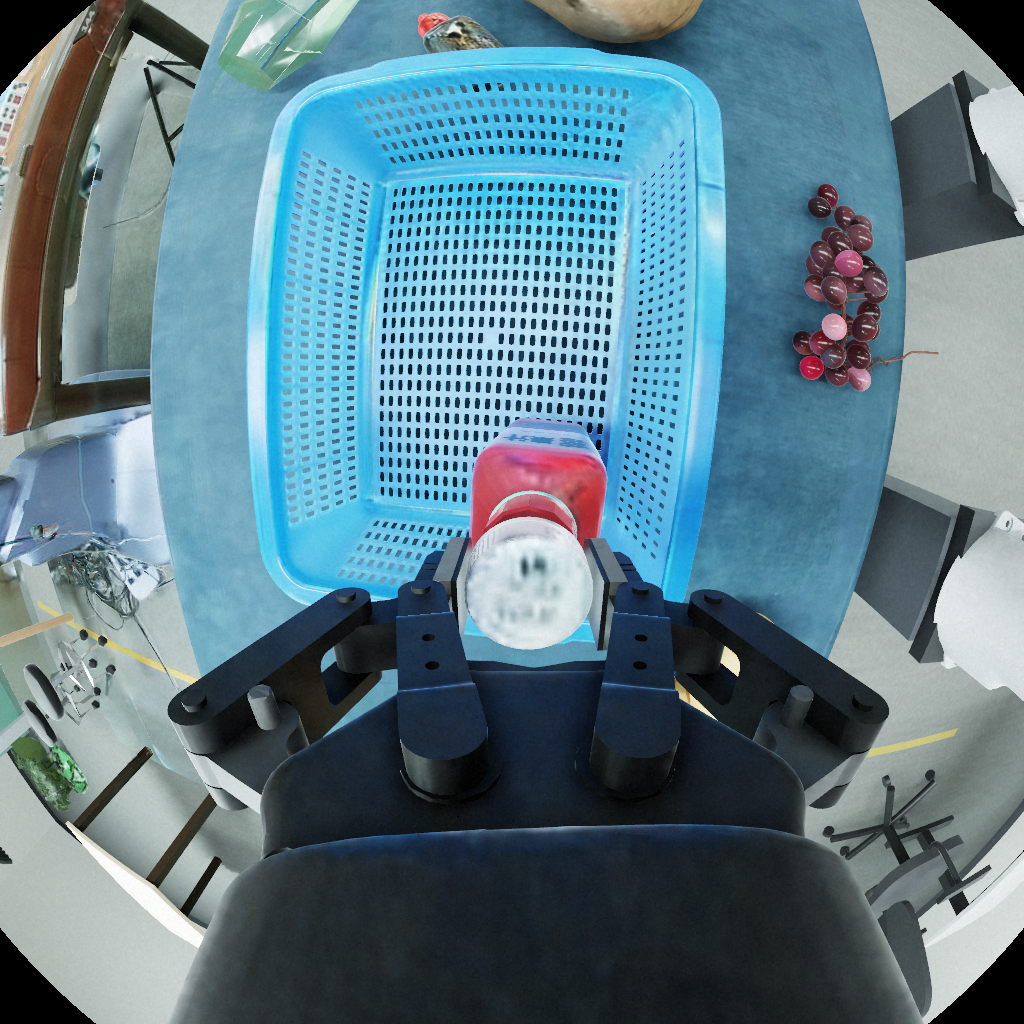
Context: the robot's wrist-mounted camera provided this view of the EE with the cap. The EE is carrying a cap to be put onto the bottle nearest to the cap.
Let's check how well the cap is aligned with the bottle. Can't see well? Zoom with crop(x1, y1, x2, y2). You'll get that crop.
crop(440, 460, 630, 650)
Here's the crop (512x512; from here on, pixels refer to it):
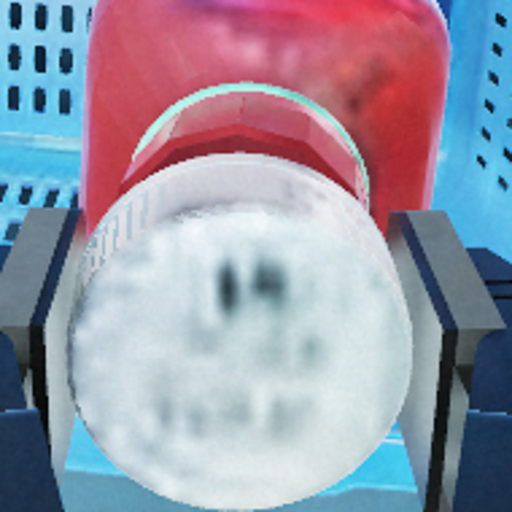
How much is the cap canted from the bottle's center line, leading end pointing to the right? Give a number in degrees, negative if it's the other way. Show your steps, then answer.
Leading end at (236, 307)
10 mm back along its center line: (238, 344)
If it were straight, that would be at (229, 343)
The difference has a component of 8.8 px to the right
At about 8.64 px/mm, that's 8.8 / 8.64 = 1.0 mm
Its tail end leans asin(1.0 / 10) = 6° that way, so its leading end points to the left
Answer: -6
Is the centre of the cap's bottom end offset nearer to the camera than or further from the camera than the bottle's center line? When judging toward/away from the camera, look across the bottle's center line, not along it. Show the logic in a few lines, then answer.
Leading end at (236, 307), bottle at (237, 252)
Gap along the axis ≈ 7.7 mm
Pushed straight on, it lands at (240, 282)
Its miss has a component of 29.0 px further from the camera
Scale that way ≈ 7.15 px/mm
Offset = 29.0 / 7.15 = 4.1 mm
Answer: further
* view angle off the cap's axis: 25°
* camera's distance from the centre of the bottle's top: 15.7 cm
